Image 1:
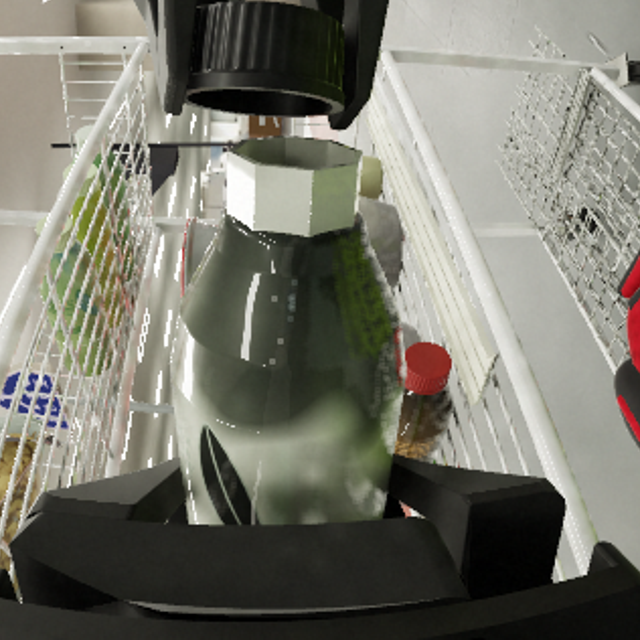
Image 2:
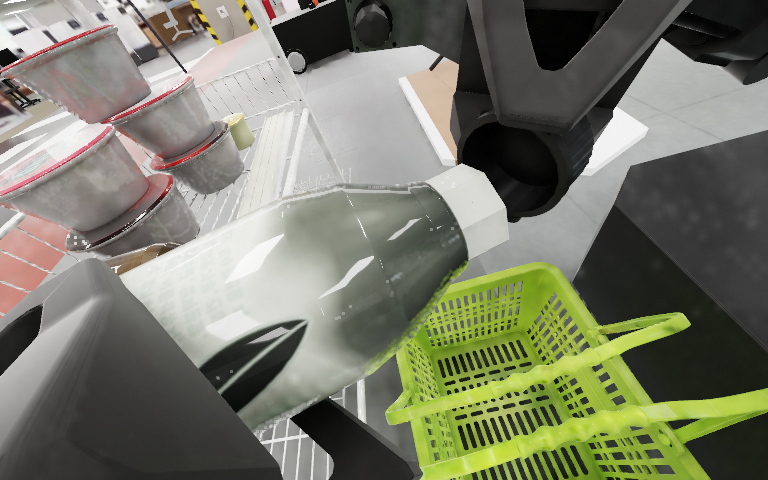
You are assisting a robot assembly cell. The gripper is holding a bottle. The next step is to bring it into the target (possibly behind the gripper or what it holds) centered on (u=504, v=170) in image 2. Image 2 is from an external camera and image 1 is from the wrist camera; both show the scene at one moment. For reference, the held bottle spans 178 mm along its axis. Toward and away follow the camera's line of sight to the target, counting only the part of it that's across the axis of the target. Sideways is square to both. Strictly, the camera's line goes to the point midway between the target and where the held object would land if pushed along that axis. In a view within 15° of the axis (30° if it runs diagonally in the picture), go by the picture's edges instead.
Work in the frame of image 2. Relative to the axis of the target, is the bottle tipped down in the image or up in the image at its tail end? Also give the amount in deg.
up, 16°
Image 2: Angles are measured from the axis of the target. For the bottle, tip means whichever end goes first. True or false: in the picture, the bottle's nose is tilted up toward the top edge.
False
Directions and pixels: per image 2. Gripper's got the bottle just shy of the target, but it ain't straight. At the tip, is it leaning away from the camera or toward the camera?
Toward
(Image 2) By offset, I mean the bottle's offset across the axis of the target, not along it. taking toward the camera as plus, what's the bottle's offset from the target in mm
-8 mm
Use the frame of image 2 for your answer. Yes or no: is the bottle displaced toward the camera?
No
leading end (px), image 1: (297, 150)
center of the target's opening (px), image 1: (260, 103)
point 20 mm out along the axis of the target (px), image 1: (254, 207)
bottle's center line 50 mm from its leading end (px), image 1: (288, 364)
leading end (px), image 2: (479, 205)
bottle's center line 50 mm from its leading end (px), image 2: (327, 283)
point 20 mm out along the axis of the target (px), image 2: (459, 213)
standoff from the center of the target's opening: 9 mm
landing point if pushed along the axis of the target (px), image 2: (496, 189)
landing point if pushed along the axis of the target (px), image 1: (299, 107)
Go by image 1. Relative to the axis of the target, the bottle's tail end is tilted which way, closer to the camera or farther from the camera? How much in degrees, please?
farther, 20°
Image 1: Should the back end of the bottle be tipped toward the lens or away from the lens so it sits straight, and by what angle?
Toward the lens, 20°
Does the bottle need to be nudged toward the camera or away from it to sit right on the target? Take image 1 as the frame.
Toward it
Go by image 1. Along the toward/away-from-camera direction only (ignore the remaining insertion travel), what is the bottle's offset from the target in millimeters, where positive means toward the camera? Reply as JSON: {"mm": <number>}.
{"mm": -2}
